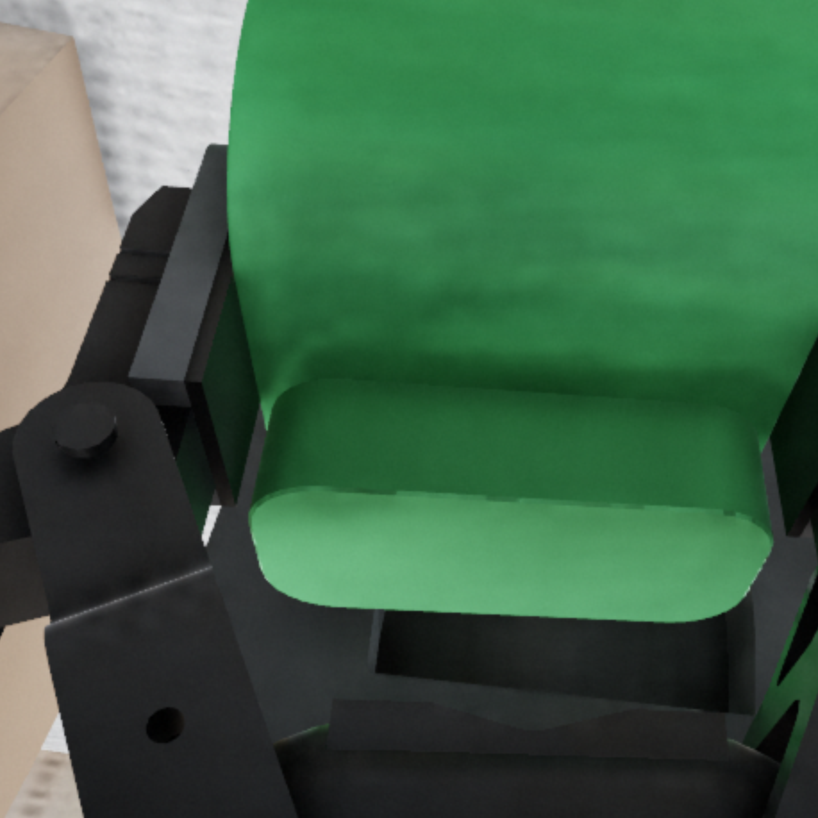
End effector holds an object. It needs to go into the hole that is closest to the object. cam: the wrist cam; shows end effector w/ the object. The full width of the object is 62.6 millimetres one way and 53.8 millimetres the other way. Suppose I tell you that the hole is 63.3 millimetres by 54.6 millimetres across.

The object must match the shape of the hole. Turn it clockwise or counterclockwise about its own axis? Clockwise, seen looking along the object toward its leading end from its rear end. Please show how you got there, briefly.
Across its leading end, its midline runs from (294, 434) to (717, 461)
Matched to the hole, that would run from (297, 421) to (718, 474)
So it's rolled about 4° counterclockwise
Answer: Clockwise
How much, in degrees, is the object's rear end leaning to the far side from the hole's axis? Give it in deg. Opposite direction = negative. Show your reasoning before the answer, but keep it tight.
If it were straight, the object would be seen about 40° from end-on
It's seen about 35° from end-on
Its rear end leans 40 - 35 = 5° to the near side, so its leading end points to the far side
Answer: -5
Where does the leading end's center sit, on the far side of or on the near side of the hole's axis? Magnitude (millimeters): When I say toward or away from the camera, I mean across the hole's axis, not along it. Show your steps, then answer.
Leading end at (510, 448), hole at (572, 549)
Gap along the axis ≈ 30.6 mm
Pushed straight in, it lands at (495, 563)
Its miss has a component of 27.4 px to the near side
Scale that way ≈ 4.84 px/mm
Offset = 27.4 / 4.84 = 5.7 mm
Answer: Near side, 5.7 mm
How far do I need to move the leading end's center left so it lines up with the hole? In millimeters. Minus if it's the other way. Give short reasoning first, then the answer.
Leading end at (510, 448), hole at (572, 549)
Gap along the axis ≈ 30.6 mm
Pushed straight in, it lands at (495, 563)
Its miss has a component of 72.7 px left
Scale that way ≈ 5.8 px/mm
Offset = 72.7 / 5.8 = 12.5 mm
Answer: -12.5
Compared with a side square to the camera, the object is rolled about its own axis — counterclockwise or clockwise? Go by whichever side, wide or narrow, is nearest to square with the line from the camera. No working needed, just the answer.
Counterclockwise
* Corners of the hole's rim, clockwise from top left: (416, 411), (740, 453), (762, 716), (358, 671)
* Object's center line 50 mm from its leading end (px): (544, 183)
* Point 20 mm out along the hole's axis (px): (588, 478)
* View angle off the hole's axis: 35 deg
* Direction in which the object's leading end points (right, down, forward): [-0.12, 0.60, 0.79]
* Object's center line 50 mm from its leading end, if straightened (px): (547, 157)
